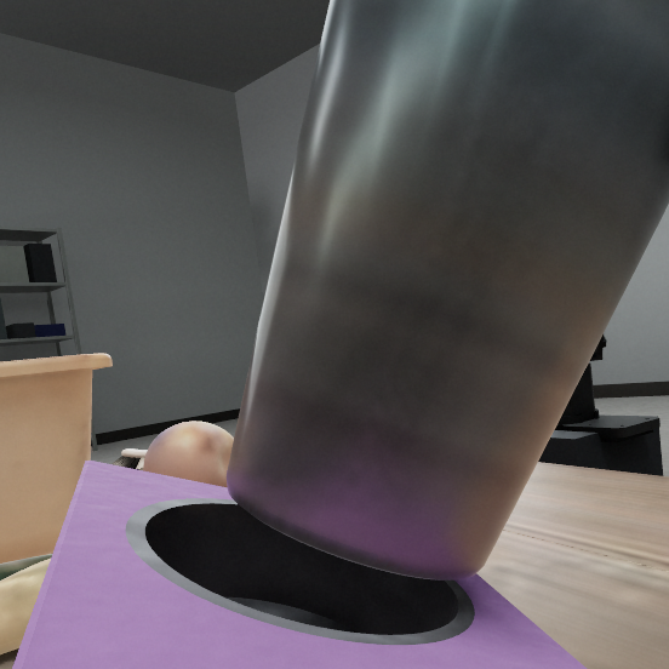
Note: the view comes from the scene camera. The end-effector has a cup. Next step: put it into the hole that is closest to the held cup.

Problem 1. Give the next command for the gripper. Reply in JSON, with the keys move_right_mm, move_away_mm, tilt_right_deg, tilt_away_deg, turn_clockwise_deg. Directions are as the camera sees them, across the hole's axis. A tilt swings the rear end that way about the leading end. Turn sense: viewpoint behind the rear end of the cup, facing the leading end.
{"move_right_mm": -6.2, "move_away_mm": -4.6, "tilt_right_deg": -2, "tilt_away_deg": -2, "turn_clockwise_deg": 0}
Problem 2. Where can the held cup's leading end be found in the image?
(353, 529)
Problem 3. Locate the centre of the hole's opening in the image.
(309, 558)
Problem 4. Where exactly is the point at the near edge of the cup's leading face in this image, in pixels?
(347, 564)
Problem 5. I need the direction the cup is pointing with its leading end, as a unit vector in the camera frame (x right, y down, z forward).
[-0.34, 0.94, -0.01]
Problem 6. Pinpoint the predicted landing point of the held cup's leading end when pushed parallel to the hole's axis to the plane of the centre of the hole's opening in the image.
(344, 560)
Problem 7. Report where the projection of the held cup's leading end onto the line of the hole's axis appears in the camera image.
(319, 526)
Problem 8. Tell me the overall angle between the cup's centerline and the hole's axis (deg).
3
